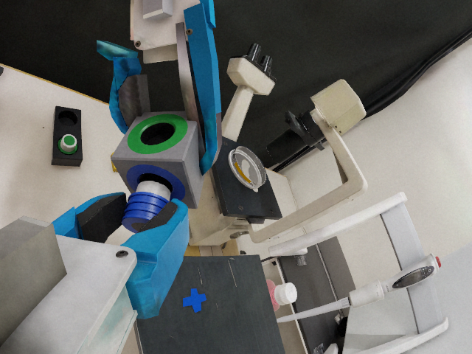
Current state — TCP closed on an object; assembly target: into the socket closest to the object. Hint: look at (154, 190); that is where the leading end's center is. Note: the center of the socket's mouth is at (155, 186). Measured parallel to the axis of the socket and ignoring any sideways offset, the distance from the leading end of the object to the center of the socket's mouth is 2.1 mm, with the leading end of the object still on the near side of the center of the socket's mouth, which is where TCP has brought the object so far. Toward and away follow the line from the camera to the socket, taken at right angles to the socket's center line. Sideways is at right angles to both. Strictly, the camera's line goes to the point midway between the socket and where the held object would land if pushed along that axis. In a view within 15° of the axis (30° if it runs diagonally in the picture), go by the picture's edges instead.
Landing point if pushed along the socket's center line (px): (154, 188)
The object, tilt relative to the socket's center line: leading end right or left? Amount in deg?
5 degrees left
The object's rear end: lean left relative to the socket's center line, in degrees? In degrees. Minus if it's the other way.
-5
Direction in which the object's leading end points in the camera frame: [0.02, -0.80, 0.60]
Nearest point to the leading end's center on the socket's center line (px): (154, 187)
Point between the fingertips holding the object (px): (149, 212)
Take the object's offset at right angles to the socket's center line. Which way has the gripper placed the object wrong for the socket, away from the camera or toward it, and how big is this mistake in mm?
Away from the camera, 3.9 mm.
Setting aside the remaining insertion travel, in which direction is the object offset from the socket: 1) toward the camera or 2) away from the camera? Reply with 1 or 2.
2
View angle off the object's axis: 60 degrees
